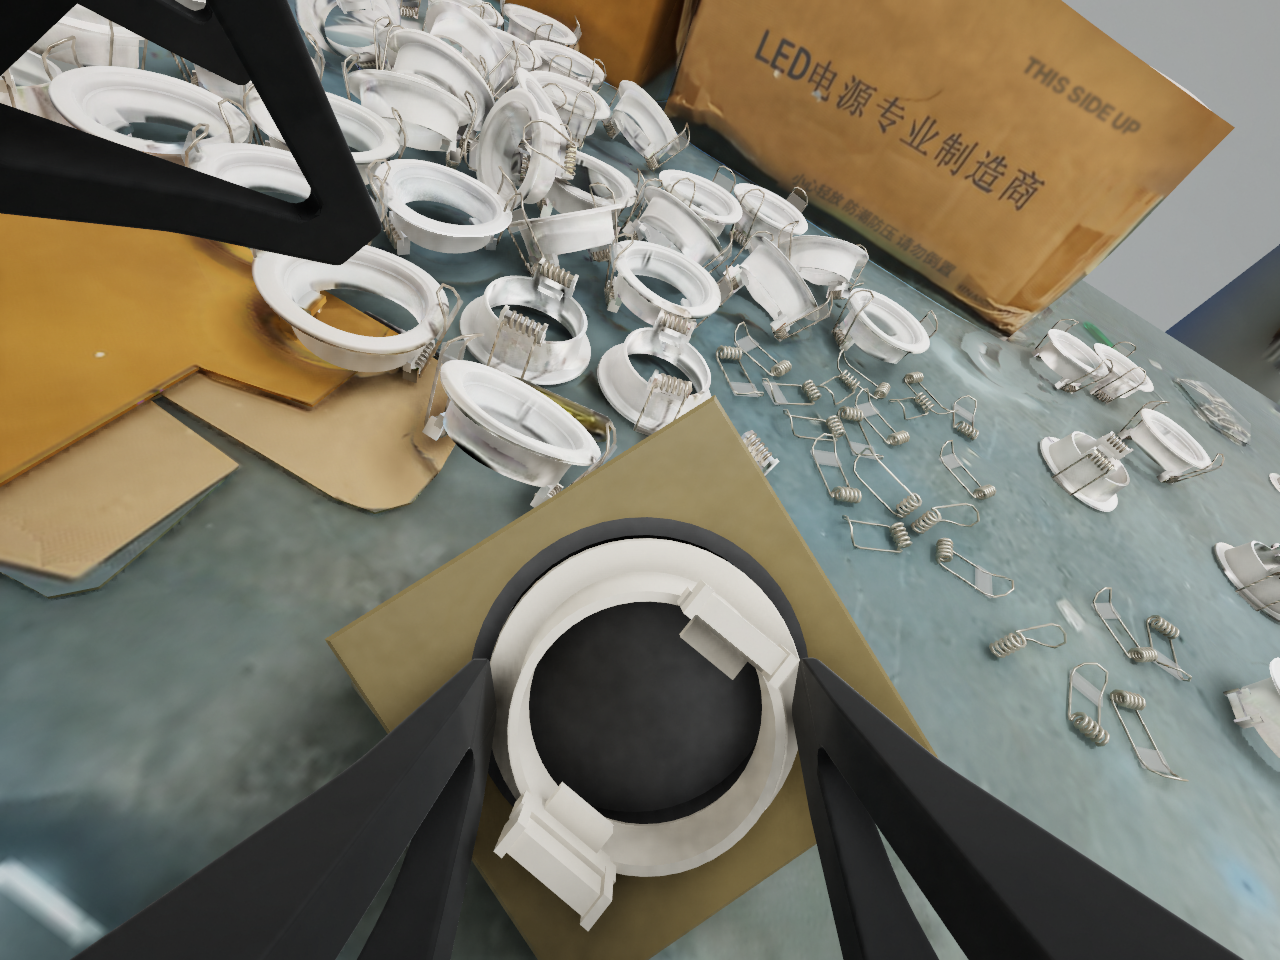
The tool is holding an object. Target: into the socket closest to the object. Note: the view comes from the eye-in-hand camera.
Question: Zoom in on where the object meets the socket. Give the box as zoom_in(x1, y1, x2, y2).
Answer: zoom_in(340, 320, 920, 900)
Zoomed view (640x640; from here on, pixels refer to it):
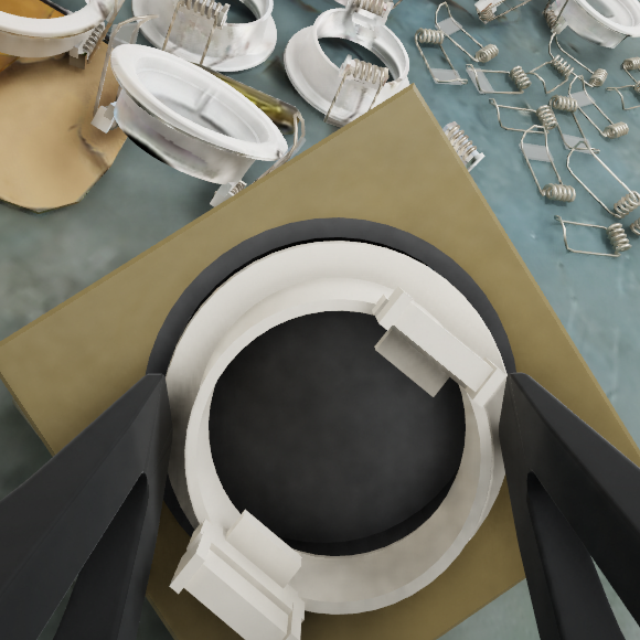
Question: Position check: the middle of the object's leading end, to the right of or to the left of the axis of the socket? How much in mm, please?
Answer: right, 0.1 mm
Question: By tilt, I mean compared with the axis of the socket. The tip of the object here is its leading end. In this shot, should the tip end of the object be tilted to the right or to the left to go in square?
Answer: It should be tilted to the left.
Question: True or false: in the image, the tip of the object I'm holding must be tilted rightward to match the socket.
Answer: False
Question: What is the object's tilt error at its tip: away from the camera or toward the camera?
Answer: The tip is off by 4.6° away from the camera.
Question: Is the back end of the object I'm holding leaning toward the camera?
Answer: Yes.
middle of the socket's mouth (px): (334, 406)
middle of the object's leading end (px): (336, 416)
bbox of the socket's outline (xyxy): [162, 238, 499, 575]
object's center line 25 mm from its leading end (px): (339, 473)
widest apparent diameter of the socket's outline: 343 px
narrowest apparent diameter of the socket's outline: 332 px
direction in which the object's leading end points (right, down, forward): [-0.01, 0.06, 1.00]
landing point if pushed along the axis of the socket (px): (334, 406)
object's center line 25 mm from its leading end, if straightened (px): (351, 485)
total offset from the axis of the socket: 0.1 mm
